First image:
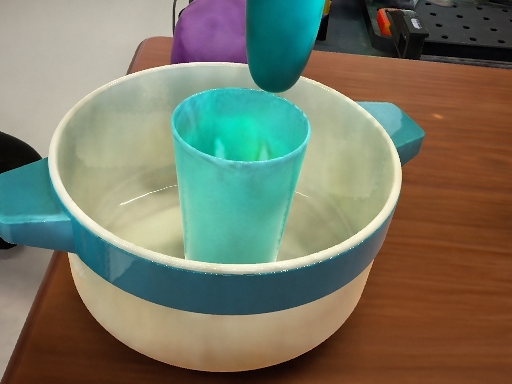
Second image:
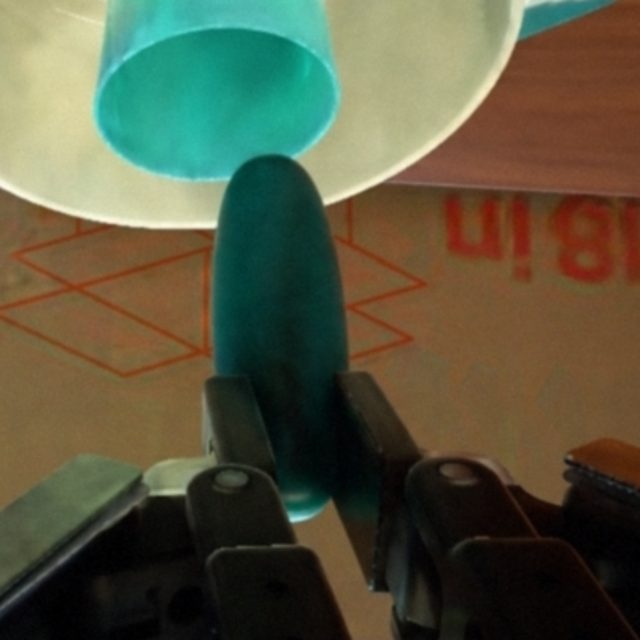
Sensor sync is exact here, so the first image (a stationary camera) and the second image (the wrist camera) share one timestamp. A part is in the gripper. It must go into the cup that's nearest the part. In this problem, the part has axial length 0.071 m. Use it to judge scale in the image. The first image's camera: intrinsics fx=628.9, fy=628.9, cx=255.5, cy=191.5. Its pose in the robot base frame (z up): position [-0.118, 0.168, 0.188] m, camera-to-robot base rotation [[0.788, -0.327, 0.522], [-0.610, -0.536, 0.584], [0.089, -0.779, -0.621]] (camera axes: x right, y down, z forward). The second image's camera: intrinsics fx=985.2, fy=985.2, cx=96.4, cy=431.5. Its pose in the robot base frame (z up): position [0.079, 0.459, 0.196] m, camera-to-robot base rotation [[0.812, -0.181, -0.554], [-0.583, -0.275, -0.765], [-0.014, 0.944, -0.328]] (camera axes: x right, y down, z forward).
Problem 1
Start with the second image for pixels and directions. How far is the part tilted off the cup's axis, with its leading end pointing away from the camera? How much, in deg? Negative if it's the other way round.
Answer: -1
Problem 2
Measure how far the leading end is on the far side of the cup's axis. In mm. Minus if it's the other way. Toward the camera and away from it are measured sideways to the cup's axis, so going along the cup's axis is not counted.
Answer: 0
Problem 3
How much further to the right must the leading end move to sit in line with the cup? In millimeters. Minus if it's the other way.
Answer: -10
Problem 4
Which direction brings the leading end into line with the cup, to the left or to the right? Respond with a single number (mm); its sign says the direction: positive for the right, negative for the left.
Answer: -10
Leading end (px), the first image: (272, 88)
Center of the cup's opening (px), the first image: (241, 121)
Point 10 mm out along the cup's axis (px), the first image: (243, 96)
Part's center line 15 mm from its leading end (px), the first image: (277, 47)
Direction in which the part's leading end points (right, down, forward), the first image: [-0.10, 0.77, 0.63]
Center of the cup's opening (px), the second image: (215, 112)
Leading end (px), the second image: (267, 163)
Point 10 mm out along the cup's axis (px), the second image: (216, 154)
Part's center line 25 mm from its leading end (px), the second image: (274, 279)
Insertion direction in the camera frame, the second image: [0.01, -0.94, 0.33]
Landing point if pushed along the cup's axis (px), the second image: (264, 107)
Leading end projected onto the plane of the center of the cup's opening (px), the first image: (268, 120)
